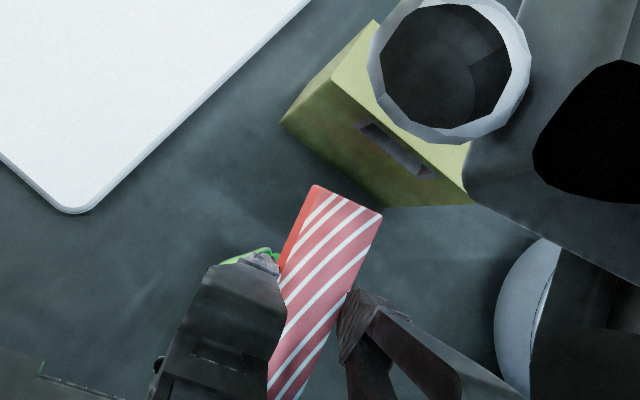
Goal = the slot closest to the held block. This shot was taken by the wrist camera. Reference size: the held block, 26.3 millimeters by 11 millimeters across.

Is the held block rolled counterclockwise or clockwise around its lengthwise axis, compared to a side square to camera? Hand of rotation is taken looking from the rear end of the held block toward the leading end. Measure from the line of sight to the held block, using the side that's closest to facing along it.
clockwise

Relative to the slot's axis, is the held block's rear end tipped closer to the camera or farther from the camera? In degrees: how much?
farther, 13°

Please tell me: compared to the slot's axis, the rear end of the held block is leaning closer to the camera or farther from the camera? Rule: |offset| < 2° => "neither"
farther

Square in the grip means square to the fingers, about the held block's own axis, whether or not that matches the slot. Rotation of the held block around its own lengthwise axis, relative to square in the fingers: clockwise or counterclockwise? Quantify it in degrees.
clockwise, 5°

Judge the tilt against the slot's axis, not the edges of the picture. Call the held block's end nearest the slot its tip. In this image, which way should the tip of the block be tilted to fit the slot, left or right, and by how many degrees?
Right, 9 degrees

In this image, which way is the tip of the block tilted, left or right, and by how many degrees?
Left, 9 degrees

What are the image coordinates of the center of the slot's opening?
[395, 150]

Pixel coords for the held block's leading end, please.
[348, 199]

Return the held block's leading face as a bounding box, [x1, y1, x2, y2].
[312, 183, 384, 216]

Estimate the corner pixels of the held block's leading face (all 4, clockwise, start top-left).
[312, 183], [320, 186], [384, 216], [373, 211]

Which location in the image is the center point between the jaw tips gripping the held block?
[306, 277]

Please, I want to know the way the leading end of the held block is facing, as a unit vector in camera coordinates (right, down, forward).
[0.42, -0.91, -0.02]

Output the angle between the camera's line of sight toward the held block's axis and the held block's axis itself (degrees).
90°

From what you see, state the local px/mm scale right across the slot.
2.7

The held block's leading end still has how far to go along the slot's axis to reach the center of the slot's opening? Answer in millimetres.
25.2 mm

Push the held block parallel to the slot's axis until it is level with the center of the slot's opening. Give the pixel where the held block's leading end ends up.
[385, 144]

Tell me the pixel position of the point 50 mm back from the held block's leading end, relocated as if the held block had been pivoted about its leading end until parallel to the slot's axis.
[267, 318]

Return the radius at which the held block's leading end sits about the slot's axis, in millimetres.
4.2 mm
